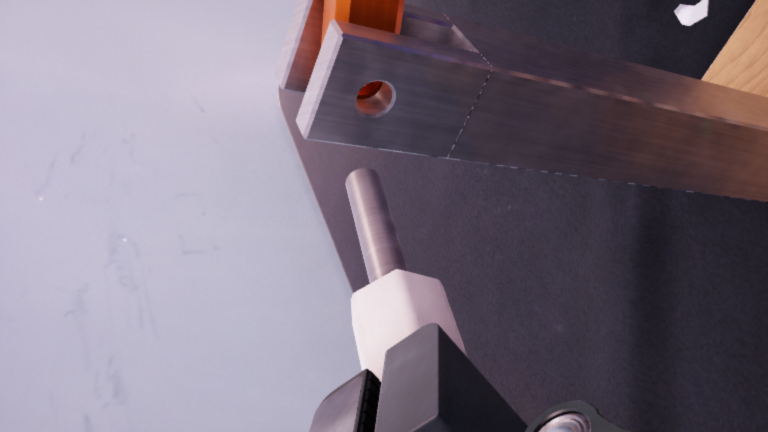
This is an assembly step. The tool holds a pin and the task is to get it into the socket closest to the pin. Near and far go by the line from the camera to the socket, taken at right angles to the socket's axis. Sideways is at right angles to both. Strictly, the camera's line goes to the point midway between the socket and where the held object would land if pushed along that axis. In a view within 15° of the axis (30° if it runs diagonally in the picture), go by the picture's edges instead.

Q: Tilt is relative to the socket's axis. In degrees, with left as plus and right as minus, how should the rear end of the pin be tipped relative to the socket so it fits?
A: -7°

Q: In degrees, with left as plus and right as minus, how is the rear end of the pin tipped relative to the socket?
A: +7°

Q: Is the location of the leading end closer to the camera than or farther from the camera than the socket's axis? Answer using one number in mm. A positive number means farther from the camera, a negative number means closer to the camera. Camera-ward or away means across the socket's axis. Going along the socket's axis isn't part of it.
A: 8.3

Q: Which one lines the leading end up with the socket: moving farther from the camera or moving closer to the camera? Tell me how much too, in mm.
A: 8.3 mm closer

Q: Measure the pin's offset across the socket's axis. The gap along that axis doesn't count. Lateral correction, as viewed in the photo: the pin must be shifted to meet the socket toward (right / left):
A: Right

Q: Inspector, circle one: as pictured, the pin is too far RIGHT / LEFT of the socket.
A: Left

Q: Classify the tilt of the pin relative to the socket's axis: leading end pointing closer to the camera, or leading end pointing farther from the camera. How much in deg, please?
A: 4° farther

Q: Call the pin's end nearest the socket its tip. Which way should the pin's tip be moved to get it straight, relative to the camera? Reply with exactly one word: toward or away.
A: toward

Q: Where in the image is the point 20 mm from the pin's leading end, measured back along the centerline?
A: (384, 260)

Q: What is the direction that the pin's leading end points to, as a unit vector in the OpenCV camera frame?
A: [-0.19, -0.66, 0.73]

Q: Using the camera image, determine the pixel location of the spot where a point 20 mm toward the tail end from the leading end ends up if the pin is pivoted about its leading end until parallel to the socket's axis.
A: (402, 258)

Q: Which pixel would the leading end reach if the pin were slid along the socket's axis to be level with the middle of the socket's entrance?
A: (350, 155)
